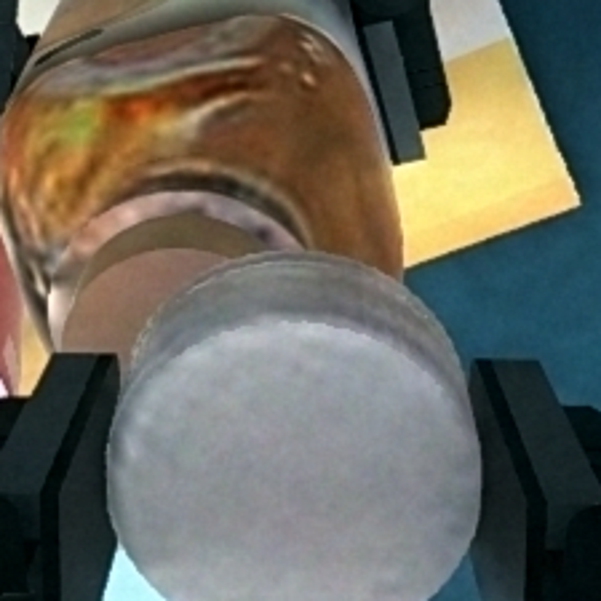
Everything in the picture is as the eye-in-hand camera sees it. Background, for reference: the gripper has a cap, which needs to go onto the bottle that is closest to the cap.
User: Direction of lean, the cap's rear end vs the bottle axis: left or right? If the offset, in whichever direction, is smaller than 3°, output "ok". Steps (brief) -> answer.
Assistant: Leading end at (293, 407)
10 mm back along its center line: (292, 455)
If it were straight, that would be at (293, 461)
The difference has a component of 0.6 px left
At about 9.47 px/mm, that's 0.6 / 9.47 = 0.1 mm
Its rear end leans asin(0.1 / 10) = 1° that way, so its leading end points right
So: ok
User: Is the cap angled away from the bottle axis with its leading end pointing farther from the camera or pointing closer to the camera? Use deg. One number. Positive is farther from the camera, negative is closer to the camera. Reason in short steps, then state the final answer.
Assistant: If it were straight, the cap would be seen about 34° from end-on
It's seen about 30° from end-on
Its rear end leans 34 - 30 = 4° closer to the camera, so its leading end points farther from the camera
So: 4
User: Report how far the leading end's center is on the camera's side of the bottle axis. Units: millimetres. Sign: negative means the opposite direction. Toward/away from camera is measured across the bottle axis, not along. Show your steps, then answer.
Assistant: Leading end at (293, 407), bottle at (181, 358)
Gap along the axis ≈ 24.5 mm
Pushed straight on, it lands at (294, 297)
Its miss has a component of 70.4 px closer to the camera
Scale that way ≈ 6.7 px/mm
Offset = 70.4 / 6.7 = 10.5 mm
So: 10.5
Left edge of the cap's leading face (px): (122, 391)
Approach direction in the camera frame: [0.05, -0.36, 0.93]
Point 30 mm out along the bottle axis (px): (160, 504)
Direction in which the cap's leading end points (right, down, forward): [0.05, -0.29, 0.96]
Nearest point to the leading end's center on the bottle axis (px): (164, 473)
